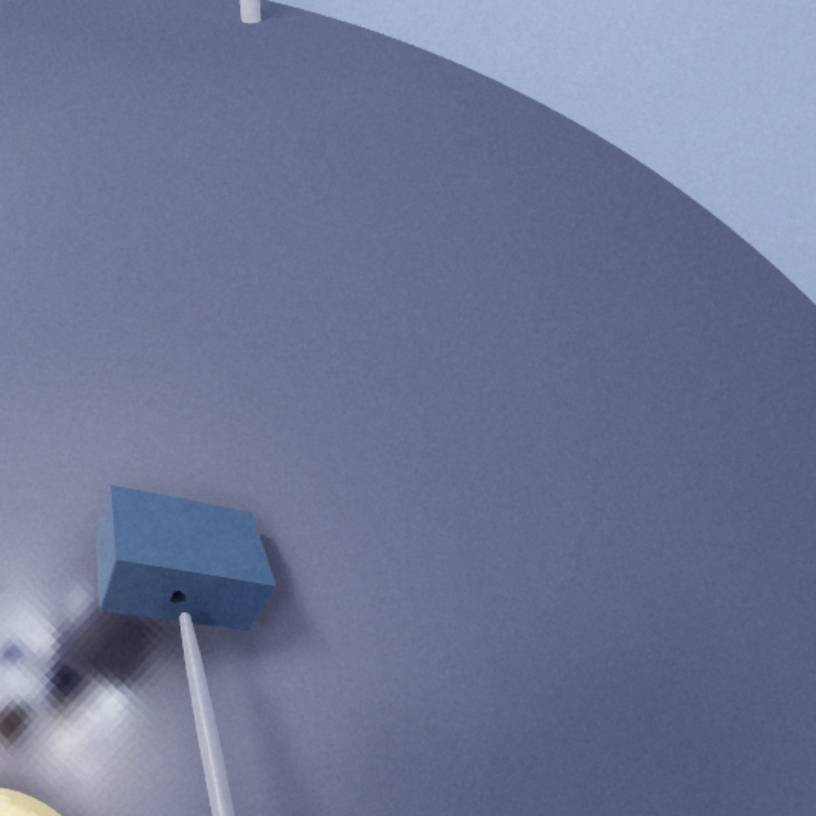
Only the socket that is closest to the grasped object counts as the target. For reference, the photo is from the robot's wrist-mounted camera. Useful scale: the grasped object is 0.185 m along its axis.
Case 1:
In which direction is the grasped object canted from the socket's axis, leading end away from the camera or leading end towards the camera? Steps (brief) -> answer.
If it were straight, the grasped object would be seen about 46° from end-on
It's seen about 58° from end-on
Its back end leans 58 - 46 = 12° away from the camera, so its leading end points towards the camera
Answer: towards
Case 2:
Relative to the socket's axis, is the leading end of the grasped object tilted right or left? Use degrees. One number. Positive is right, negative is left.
-1
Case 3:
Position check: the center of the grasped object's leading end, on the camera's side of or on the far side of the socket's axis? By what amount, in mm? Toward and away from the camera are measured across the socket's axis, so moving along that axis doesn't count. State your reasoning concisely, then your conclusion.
Leading end at (183, 615), socket at (179, 597)
Gap along the axis ≈ 8.8 mm
Pushed straight in, it lands at (180, 595)
Its miss has a component of 1.3 px towards the camera
Scale that way ≈ 2.22 px/mm
Offset = 1.3 / 2.22 = 0.6 mm
Answer: camera's side, 0.6 mm
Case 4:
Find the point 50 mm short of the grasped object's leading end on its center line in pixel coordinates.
(213, 766)
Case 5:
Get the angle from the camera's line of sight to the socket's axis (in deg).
45°
